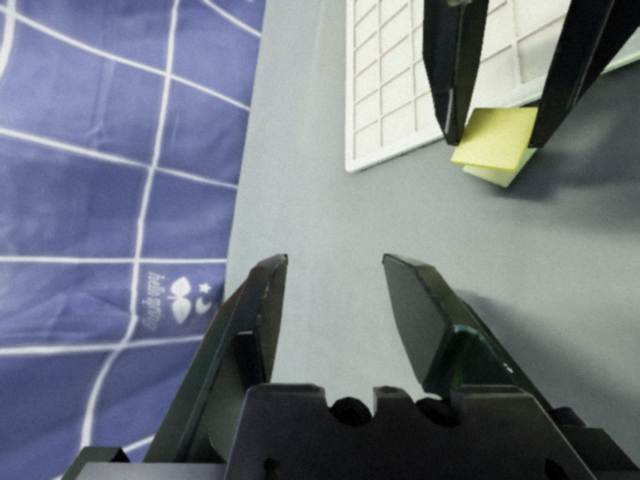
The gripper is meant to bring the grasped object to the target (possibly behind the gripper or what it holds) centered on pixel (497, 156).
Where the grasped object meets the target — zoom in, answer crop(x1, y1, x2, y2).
crop(420, 40, 640, 260)
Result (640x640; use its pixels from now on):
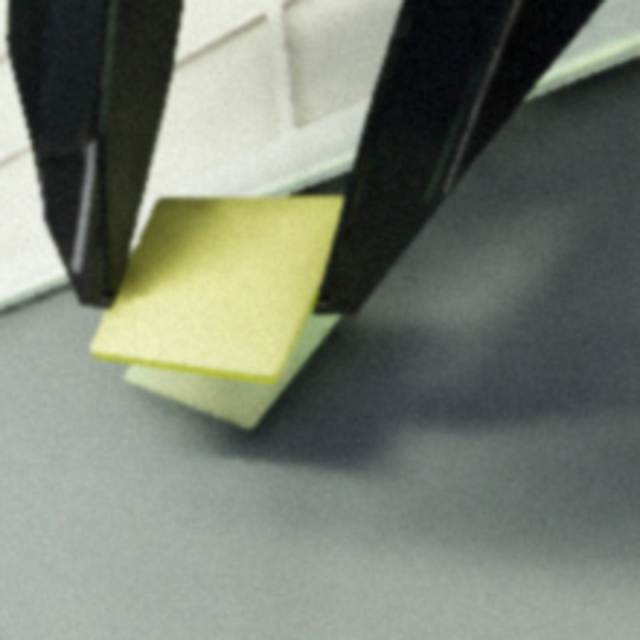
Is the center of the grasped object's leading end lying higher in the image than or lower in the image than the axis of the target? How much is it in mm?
5.5 mm lower
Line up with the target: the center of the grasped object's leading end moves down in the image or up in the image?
up
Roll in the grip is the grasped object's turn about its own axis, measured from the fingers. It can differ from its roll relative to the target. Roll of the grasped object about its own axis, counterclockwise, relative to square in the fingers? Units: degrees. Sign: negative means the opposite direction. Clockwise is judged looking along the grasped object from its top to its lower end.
-2
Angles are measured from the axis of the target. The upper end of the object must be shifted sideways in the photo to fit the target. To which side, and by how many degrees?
Left, 9°
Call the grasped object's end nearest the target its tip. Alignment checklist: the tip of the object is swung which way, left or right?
left
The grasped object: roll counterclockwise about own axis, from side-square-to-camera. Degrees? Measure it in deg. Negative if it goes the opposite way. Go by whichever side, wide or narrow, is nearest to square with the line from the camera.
-28
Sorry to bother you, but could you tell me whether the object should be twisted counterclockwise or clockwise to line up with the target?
Clockwise
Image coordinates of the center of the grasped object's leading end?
[213, 290]
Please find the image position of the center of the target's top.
[226, 338]
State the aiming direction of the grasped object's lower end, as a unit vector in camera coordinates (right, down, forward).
[0.64, 0.12, 0.76]
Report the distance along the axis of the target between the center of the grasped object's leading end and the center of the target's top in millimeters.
32.5 mm
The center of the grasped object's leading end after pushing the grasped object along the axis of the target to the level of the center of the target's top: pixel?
[256, 356]
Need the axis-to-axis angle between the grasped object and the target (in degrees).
9
